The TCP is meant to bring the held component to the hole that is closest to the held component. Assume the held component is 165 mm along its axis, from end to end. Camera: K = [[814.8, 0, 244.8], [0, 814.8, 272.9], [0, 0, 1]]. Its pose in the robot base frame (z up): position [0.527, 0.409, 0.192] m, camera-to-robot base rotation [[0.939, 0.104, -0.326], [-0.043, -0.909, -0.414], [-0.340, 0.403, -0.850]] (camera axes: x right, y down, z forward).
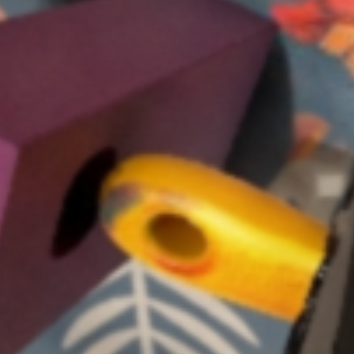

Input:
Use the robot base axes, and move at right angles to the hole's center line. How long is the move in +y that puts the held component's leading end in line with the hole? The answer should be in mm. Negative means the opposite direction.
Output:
-2

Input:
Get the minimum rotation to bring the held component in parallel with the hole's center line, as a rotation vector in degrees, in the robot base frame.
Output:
[-1, -2, -4]

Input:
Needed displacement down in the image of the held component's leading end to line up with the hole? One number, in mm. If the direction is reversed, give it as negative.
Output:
4

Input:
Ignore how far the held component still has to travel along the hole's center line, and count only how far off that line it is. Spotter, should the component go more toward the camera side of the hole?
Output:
Yes

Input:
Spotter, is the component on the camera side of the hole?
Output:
No

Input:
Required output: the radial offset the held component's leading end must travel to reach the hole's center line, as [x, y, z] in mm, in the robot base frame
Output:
[-0.9, -2.0, 4.6]

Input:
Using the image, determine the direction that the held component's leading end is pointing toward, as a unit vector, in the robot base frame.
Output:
[-0.93, 0.35, 0.05]

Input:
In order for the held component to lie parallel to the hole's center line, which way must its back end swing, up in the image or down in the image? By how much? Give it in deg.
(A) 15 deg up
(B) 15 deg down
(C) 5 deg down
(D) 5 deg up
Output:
C
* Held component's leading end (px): (103, 184)
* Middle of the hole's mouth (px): (84, 203)
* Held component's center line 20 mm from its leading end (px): (211, 231)
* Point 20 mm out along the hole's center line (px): (189, 261)
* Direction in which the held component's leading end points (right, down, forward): [-0.91, -0.40, 0.12]
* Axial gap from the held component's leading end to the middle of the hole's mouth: 0 mm
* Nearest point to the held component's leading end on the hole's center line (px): (86, 204)
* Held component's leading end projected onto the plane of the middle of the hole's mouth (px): (101, 183)
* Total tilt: 5 deg
